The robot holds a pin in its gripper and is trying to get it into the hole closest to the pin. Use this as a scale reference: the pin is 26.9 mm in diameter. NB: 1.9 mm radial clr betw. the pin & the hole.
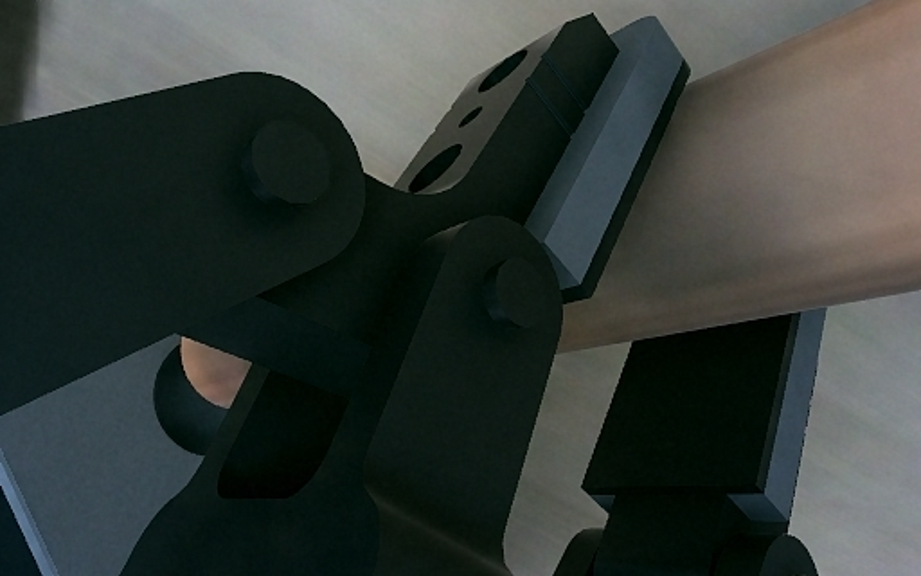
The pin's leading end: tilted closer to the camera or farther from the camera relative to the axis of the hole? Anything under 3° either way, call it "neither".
Closer

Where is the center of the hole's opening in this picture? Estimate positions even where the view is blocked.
[218, 393]

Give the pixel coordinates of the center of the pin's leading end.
[235, 352]

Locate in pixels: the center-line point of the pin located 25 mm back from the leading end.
[286, 336]

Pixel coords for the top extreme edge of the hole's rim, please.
[203, 332]

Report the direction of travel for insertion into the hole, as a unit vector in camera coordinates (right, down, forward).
[-0.58, 0.17, 0.80]

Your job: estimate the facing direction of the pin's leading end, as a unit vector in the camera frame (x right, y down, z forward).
[-0.64, 0.19, 0.74]

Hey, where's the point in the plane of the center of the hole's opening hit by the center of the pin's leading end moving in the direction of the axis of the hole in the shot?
[215, 358]
